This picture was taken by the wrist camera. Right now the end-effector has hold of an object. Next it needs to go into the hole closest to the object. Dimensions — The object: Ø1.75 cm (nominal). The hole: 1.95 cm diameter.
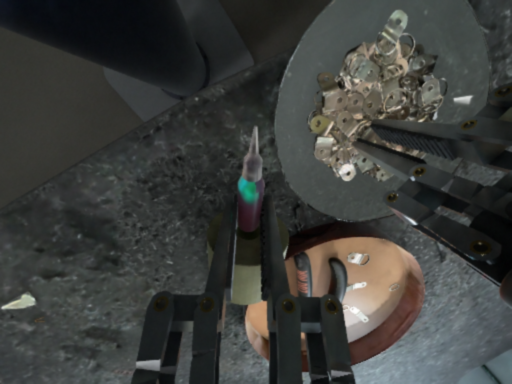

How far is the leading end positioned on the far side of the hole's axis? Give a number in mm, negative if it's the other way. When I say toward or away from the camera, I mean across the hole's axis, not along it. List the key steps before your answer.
Leading end at (248, 223), hole at (248, 230)
Gap along the axis ≈ 6.2 mm
Pushed straight in, it lands at (247, 229)
Its miss has a component of 1.7 px away from the camera
Scale that way ≈ 0.86 px/mm
Offset = 1.7 / 0.86 = 2.0 mm
Final answer: 2.0

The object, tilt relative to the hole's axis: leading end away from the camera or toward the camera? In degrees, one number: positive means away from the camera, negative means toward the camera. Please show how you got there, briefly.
Leading end at (248, 223)
50 mm back along its center line: (251, 176)
If it were straight, that would be at (252, 167)
The difference has a component of 7.7 px toward the camera
At about 0.71 px/mm, that's 7.7 / 0.71 = 10.8 mm
Its back end leans asin(10.8 / 50) = 12° that way, so its leading end points away from the camera
Final answer: 12

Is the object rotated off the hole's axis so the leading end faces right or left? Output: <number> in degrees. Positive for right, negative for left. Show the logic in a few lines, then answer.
Leading end at (248, 223)
50 mm back along its center line: (251, 176)
If it were straight, that would be at (252, 167)
The difference has a component of 0.2 px left
At about 1.55 px/mm, that's 0.2 / 1.55 = 0.1 mm
Its back end leans asin(0.1 / 50) = 0° that way
Final answer: 0

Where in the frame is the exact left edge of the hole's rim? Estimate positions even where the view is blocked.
(236, 229)

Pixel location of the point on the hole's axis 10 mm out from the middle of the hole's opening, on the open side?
(249, 221)

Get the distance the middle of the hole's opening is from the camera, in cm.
16.5 cm

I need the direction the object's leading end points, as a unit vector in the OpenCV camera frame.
[-0.07, 0.70, 0.71]
